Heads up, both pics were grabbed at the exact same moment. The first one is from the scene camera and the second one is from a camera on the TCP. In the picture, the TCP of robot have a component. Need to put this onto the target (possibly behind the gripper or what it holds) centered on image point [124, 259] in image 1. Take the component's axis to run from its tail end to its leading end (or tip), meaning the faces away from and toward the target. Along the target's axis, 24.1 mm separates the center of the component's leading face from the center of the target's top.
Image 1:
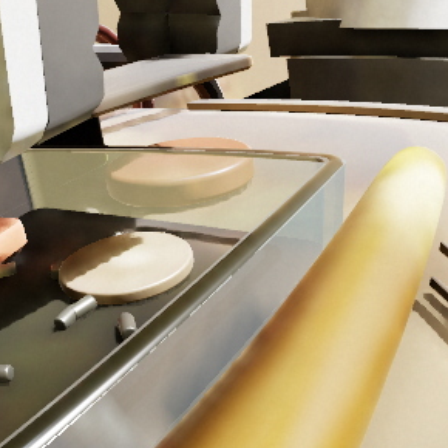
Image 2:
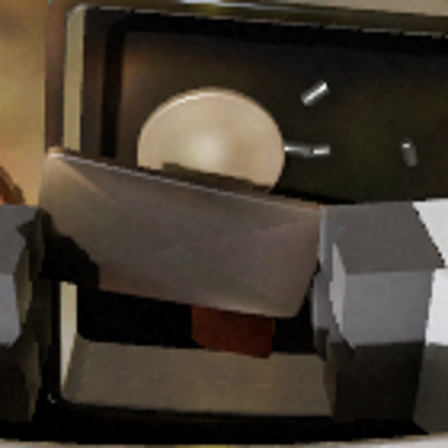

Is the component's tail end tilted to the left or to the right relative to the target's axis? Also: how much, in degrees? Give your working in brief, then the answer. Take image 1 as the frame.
Leading end at (141, 87)
10 mm back along its center line: (129, 12)
If it were straight, that would be at (126, 13)
The difference has a component of 3.2 px to the right
At about 7.82 px/mm, that's 3.2 / 7.82 = 0.4 mm
Its tail end leans asin(0.4 / 10) = 2° that way, so its leading end points to the left
=> 2° right
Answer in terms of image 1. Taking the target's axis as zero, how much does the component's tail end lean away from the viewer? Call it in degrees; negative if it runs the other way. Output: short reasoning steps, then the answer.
If it were straight, the component would be seen about 82° from end-on
It's seen about 80° from end-on
Its tail end leans 82 - 80 = 2° toward the viewer, so its leading end points away from the viewer
=> -2
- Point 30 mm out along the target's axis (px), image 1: (81, 53)
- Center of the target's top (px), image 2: (211, 158)
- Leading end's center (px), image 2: (180, 233)
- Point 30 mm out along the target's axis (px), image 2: (215, 308)
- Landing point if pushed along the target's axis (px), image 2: (183, 122)
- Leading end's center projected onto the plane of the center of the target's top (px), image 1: (170, 251)
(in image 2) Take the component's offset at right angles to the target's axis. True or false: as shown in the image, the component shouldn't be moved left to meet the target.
True
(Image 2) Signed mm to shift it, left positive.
-3.7 mm
